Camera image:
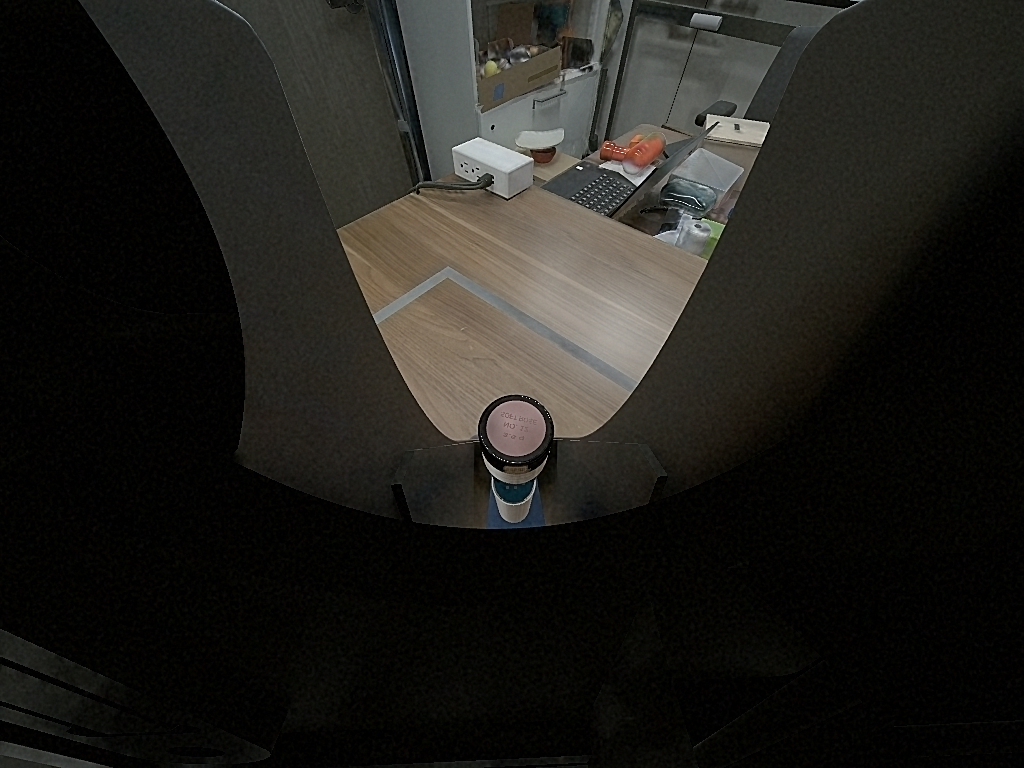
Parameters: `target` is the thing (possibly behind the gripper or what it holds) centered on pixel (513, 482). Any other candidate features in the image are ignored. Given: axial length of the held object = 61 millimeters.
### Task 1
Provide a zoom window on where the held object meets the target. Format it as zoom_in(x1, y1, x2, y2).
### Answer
zoom_in(430, 420, 570, 560)
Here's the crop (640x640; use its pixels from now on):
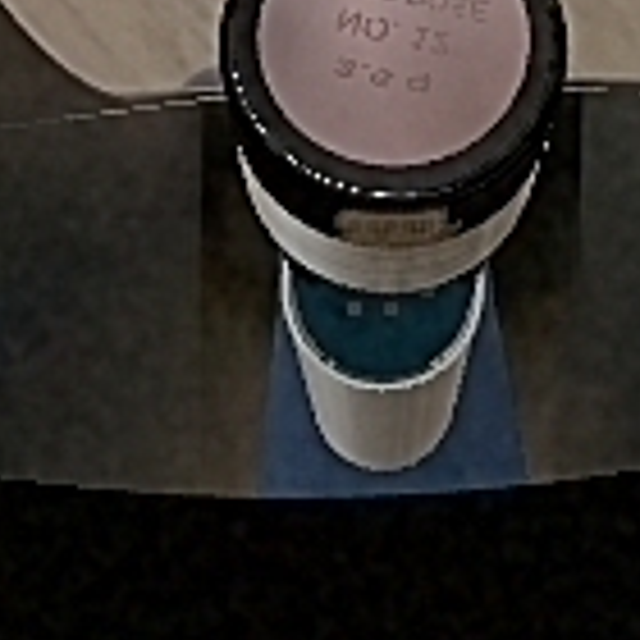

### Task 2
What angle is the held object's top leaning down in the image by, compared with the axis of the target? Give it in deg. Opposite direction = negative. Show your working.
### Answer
Lower end at (383, 285)
50 mm back along its center line: (390, 99)
If it were straight, that would be at (382, 76)
The difference has a component of 23.2 px down in the image
At about 15.97 px/mm, that's 23.2 / 15.97 = 1.5 mm
Its top leans asin(1.5 / 50) = 2° that way, so its lower end points up in the image
Answer: +2

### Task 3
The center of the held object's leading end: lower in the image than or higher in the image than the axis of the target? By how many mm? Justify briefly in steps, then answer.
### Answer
Lower end at (383, 285), target at (382, 283)
Gap along the axis ≈ 5.9 mm
Pushed straight in, it lands at (383, 301)
Its miss has a component of 17.5 px down in the image
Scale that way ≈ 10.9 px/mm
Offset = 17.5 / 10.9 = 1.6 mm
Answer: lower, 1.6 mm
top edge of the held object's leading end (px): (382, 197)
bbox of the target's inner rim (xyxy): [288, 191, 476, 382]
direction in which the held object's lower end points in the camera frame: [0.00, 0.50, 0.87]
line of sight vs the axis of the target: 14 deg
